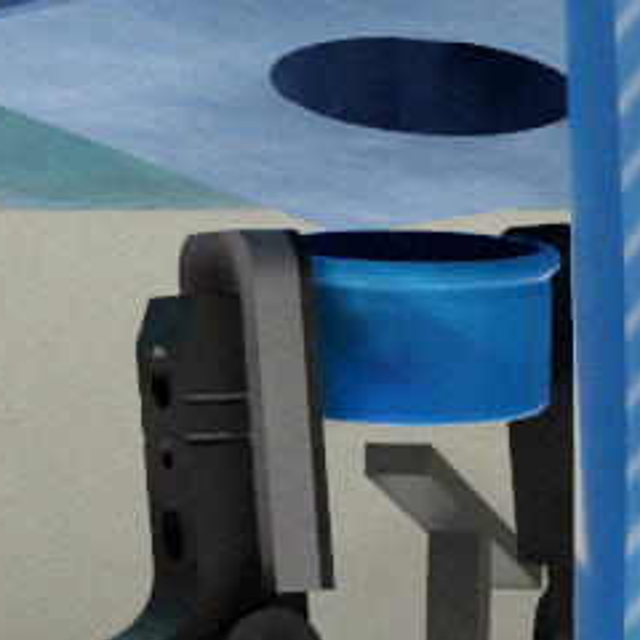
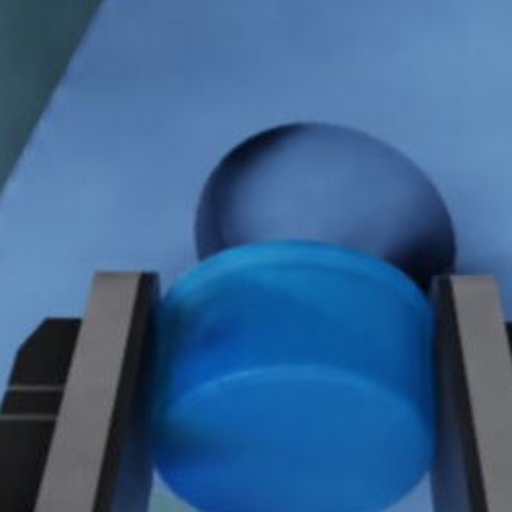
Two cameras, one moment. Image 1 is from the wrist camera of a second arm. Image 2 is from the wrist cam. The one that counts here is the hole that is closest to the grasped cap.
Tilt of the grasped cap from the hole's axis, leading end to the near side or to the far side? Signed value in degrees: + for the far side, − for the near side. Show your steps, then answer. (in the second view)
Leading end at (296, 330)
10 mm back along its center line: (294, 400)
If it were straight, that would be at (278, 378)
The difference has a component of 18.7 px to the far side
At about 7.6 px/mm, that's 18.7 / 7.6 = 2.5 mm
Its tail end leans asin(2.5 / 10) = 14° that way, so its leading end points to the near side
=> -14

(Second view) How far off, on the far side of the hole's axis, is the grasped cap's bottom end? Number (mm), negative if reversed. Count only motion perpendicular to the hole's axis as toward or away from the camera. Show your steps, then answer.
The second view: leading end at (296, 330), hole at (323, 245)
The first view: leading end at (410, 243), hole at (426, 88)
Let g be the gap along the axis, d the offset away from the second view's camera, and s the offset to the right in the second view
s ≈ 0.5 mm
In the second view it looks 10.3 mm out along the axis: 0.49 g + 0.87 d = 10.3
In the first view it looks 16.2 mm out along the axis: 0.96 g + 0.23 d + 0.18 s = 16.2
Solving: g = 16.1 mm, d = 2.8 mm
=> +2.8

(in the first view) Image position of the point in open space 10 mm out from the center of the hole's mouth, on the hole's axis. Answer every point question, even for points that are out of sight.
(424, 180)

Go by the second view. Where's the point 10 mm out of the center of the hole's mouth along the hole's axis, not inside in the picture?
(309, 283)

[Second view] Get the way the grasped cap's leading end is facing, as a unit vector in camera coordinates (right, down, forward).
[-0.04, -0.64, 0.77]

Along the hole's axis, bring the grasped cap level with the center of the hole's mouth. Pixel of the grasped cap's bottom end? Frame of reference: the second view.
(321, 264)

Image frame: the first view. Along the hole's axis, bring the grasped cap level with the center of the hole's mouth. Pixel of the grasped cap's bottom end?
(414, 94)
